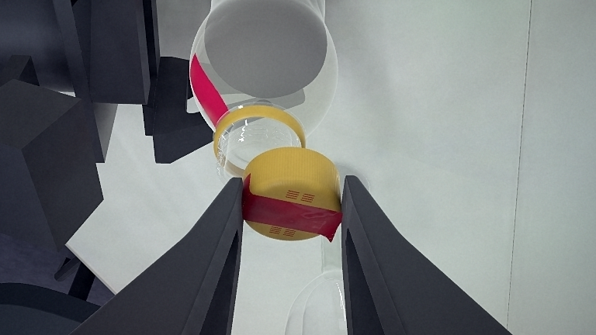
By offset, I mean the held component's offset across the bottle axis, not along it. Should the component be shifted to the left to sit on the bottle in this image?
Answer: Yes
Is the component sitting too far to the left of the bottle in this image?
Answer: No
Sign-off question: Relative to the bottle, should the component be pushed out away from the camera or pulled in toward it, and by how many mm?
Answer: Out away from the camera, 2.1 mm
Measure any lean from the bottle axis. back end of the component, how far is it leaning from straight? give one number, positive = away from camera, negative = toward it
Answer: +3.8°
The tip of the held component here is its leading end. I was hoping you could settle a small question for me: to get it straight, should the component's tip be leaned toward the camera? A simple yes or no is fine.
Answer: No
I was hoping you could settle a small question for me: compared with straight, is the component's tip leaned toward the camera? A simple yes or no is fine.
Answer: Yes
